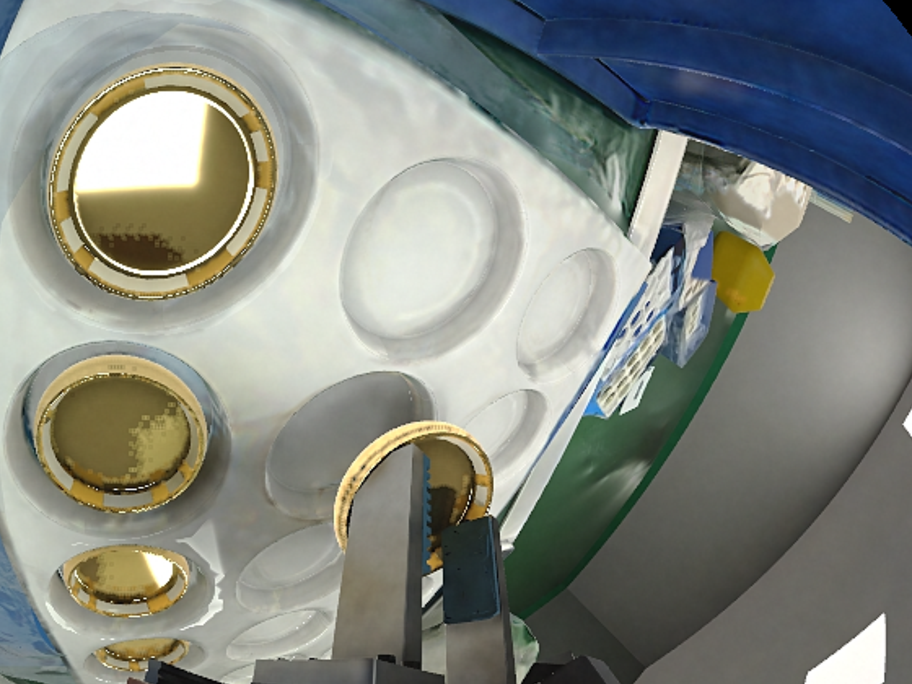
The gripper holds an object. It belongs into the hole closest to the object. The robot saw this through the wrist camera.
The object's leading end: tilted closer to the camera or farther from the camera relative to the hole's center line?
farther

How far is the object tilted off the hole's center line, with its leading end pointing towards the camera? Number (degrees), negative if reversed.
-21
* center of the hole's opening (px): [358, 454]
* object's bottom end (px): [412, 499]
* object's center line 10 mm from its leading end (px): [425, 511]
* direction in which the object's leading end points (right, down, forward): [-0.52, -0.22, 0.82]
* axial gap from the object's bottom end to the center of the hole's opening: 34.3 mm
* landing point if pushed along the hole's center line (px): [370, 444]
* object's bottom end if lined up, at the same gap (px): [398, 510]
